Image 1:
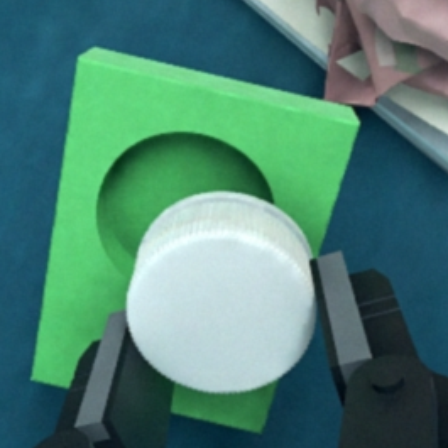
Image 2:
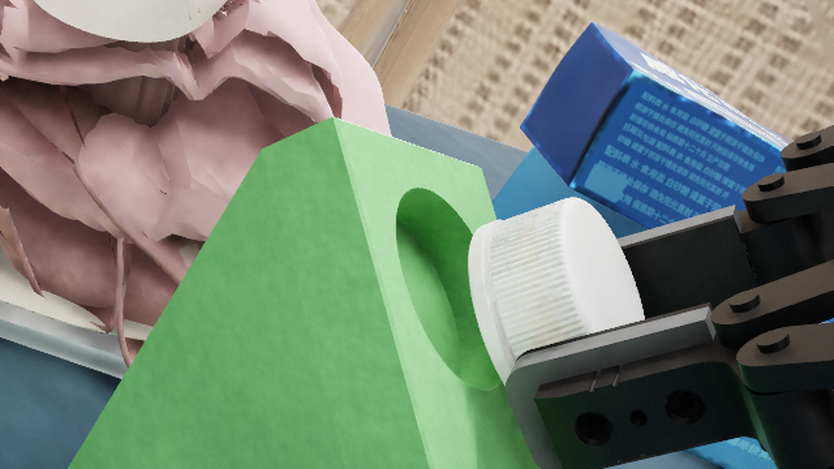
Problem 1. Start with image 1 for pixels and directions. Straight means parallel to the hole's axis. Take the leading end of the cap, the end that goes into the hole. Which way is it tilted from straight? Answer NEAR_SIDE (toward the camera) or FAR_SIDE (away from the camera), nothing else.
NEAR_SIDE
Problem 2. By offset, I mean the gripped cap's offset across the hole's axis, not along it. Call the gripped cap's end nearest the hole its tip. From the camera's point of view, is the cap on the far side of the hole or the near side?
The far side
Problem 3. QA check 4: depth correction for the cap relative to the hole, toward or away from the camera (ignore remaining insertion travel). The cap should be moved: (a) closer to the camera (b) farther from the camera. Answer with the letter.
a
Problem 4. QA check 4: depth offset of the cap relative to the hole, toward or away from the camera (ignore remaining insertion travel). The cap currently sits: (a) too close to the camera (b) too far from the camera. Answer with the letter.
b
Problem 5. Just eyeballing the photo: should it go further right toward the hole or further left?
It should go further left.
